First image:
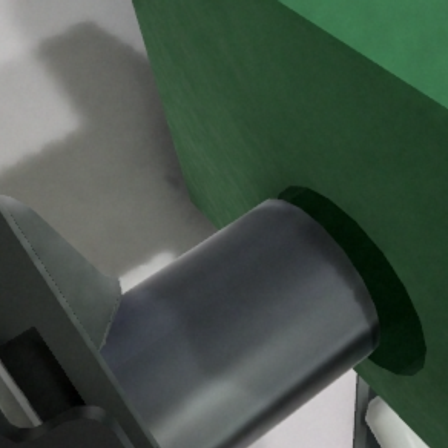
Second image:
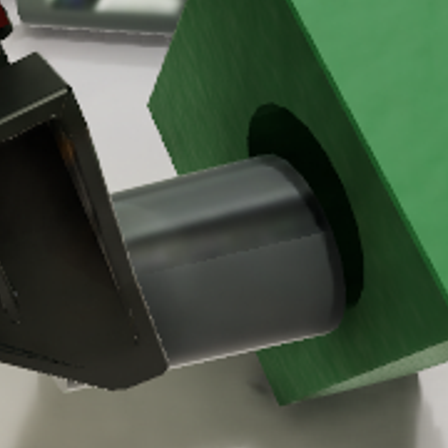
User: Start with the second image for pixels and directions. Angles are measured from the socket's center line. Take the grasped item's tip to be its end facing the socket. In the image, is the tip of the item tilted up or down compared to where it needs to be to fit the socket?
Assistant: down
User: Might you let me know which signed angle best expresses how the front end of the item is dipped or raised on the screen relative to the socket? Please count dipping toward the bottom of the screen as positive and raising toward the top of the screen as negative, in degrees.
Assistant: +2°
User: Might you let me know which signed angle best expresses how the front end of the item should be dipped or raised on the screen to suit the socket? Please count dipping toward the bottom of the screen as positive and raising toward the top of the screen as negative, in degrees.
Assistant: -2°
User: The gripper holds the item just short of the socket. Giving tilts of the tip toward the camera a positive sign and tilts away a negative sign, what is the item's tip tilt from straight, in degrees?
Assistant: -2°
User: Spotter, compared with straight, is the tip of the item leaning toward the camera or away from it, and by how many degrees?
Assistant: Away from the camera, 2°
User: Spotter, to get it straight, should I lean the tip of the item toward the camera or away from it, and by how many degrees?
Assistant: Toward the camera, 2°
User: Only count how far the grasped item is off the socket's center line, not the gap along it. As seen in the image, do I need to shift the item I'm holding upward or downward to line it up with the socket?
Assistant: upward
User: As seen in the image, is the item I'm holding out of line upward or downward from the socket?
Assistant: downward
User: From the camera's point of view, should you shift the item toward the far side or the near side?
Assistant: The near side
